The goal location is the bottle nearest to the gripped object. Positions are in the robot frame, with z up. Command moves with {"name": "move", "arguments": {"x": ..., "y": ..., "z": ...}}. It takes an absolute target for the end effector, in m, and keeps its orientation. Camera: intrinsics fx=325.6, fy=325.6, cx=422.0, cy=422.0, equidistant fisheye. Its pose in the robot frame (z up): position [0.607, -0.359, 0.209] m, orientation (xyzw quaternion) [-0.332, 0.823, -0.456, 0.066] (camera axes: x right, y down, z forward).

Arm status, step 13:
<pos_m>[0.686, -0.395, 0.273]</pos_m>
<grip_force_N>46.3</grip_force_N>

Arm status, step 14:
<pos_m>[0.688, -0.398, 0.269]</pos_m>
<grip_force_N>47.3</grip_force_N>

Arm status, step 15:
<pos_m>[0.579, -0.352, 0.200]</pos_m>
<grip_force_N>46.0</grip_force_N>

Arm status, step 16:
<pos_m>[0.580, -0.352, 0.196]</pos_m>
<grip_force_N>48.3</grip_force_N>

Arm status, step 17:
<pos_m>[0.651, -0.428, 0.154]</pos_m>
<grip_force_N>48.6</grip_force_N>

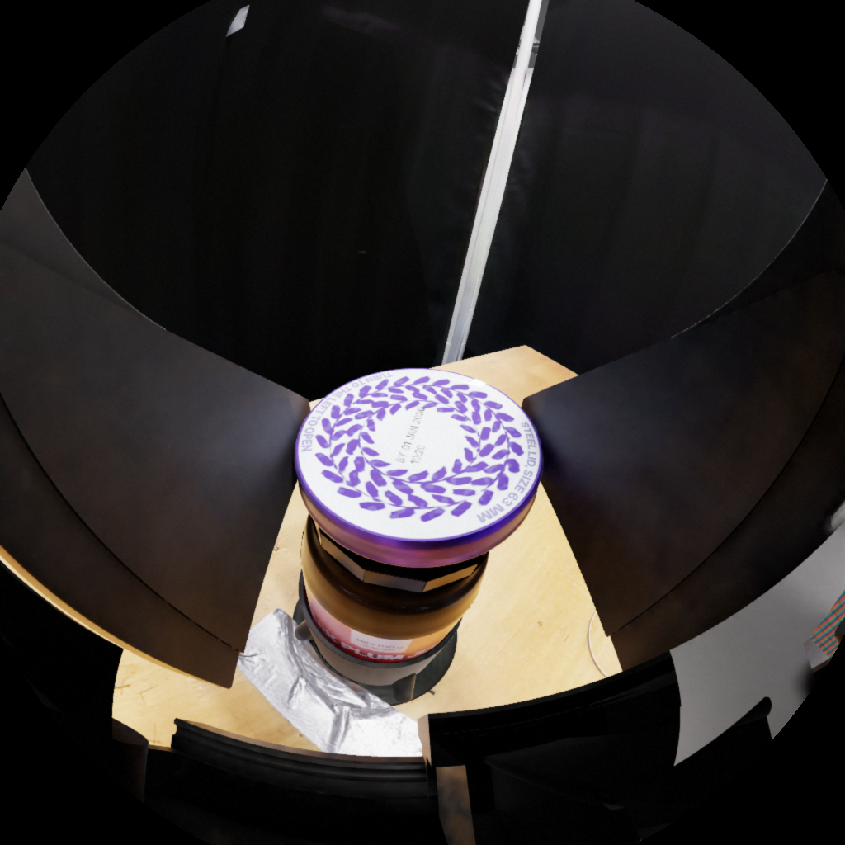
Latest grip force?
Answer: 48.6 N

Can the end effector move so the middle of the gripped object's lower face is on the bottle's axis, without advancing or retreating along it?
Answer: {"name": "move", "arguments": {"x": 0.651, "y": -0.428, "z": 0.154}}

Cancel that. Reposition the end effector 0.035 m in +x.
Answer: {"name": "move", "arguments": {"x": 0.686, "y": -0.428, "z": 0.154}}
